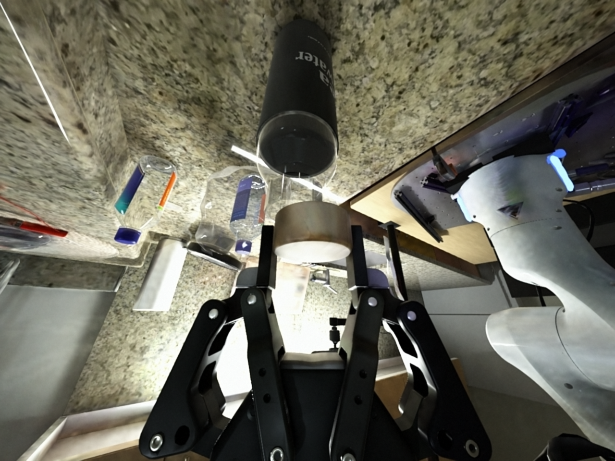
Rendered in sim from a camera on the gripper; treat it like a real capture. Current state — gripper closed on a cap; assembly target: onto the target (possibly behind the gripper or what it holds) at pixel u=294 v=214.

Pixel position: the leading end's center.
(312, 220)

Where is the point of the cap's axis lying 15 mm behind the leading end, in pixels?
(312, 241)

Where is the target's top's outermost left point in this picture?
(264, 213)

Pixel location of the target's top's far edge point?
(294, 227)

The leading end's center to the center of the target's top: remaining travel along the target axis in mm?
8.8 mm

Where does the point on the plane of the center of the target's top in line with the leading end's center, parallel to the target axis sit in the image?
(312, 209)

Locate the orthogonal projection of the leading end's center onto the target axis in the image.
(293, 225)

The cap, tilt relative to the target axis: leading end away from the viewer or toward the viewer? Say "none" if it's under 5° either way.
none

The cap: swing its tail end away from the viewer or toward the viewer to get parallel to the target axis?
Toward

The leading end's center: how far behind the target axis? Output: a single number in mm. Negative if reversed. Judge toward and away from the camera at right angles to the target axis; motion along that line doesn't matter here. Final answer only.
-8.5

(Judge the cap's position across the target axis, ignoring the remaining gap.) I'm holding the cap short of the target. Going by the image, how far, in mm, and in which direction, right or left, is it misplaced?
12.9 mm, right
